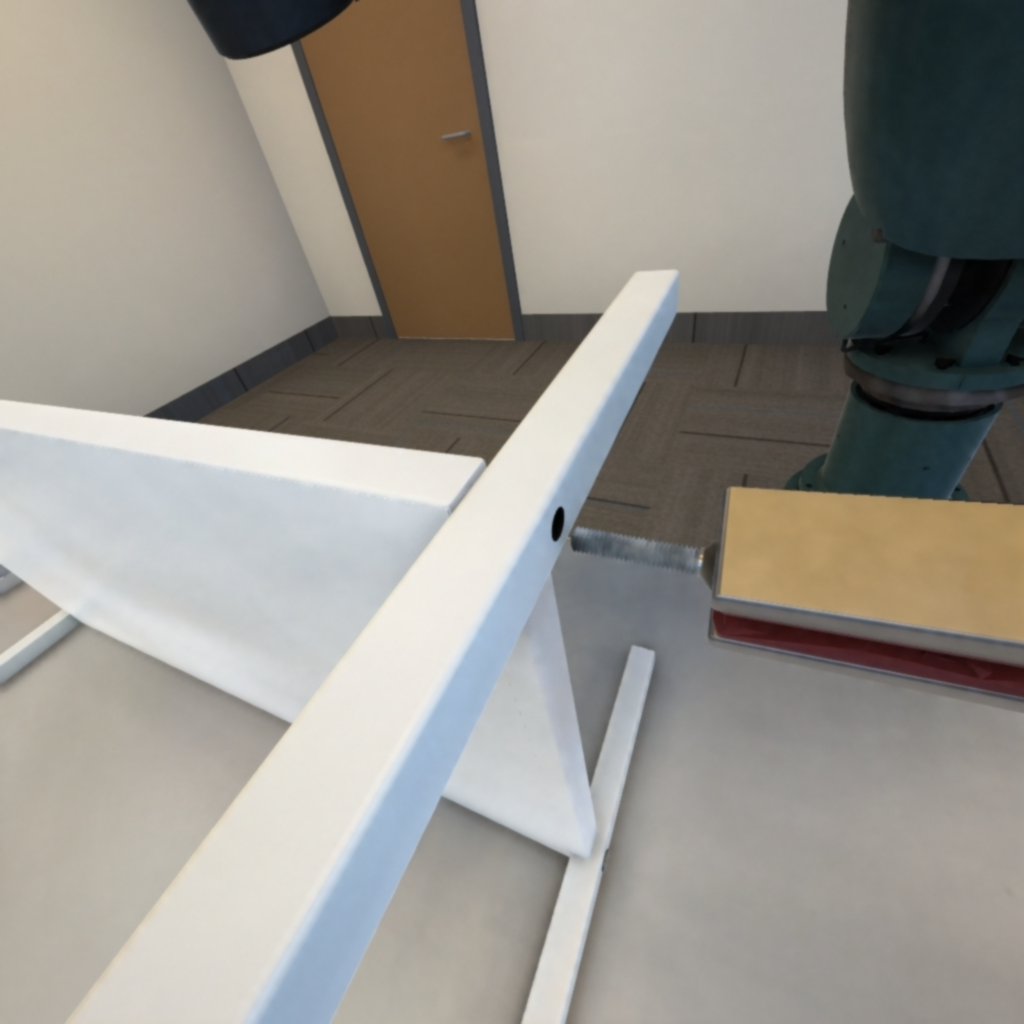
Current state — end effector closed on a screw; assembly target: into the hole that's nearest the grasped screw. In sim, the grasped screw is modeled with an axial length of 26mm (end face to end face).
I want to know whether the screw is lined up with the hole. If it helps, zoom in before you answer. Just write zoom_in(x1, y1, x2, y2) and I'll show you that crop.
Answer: zoom_in(510, 420, 750, 660)
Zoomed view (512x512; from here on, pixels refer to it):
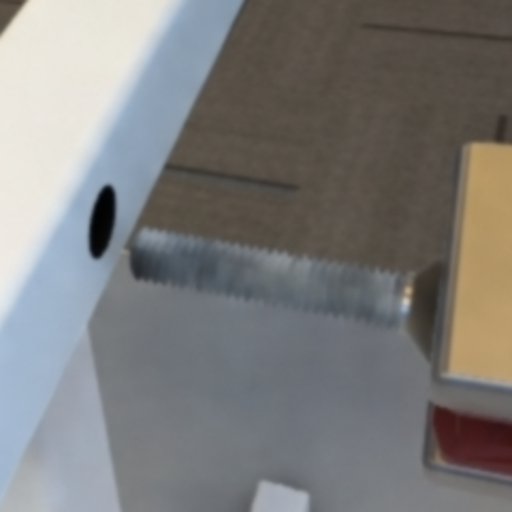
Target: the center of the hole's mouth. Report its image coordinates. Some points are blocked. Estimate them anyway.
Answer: [102, 221]
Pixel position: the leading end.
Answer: [136, 252]
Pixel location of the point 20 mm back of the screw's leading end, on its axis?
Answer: [378, 297]
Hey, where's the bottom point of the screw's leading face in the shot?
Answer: [131, 279]
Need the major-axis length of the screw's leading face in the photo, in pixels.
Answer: 55 px
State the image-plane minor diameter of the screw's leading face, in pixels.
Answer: 16 px
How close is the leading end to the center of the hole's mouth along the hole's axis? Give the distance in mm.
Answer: 2 mm
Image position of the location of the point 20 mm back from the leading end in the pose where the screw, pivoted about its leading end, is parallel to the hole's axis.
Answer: [378, 297]
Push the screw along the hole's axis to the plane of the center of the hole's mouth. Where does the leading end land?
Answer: [114, 248]
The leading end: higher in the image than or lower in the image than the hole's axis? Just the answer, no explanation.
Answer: lower
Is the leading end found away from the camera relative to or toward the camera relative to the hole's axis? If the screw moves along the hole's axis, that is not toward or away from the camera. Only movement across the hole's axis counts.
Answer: away
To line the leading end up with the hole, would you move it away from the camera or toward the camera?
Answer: toward
